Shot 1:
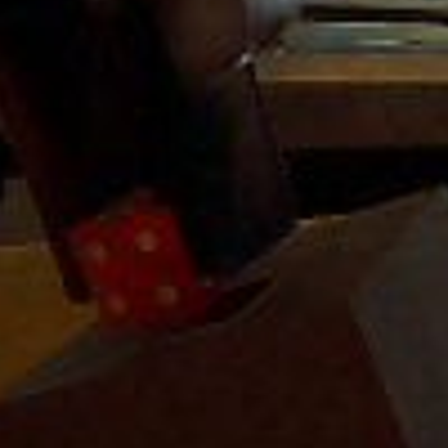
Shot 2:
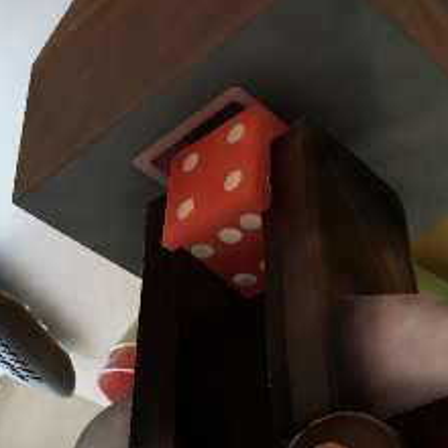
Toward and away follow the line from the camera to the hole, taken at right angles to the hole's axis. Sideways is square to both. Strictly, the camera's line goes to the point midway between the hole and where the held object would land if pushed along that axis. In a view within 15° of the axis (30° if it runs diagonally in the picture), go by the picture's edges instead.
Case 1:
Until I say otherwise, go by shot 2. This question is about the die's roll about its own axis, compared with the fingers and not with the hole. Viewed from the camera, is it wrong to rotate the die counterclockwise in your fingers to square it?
Yes
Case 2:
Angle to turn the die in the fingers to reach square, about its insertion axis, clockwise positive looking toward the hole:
+4°
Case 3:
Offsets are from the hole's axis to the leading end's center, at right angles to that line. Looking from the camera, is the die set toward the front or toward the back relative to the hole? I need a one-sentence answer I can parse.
It is set toward the front.
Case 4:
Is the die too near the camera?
Yes
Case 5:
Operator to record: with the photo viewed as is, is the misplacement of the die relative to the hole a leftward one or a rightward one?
Rightward
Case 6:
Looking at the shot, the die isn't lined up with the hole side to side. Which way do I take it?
Left
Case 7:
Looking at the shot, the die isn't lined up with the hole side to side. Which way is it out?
Right
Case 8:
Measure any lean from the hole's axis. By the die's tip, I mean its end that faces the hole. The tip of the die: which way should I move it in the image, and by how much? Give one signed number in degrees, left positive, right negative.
6°
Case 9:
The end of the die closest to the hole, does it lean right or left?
It leans right.
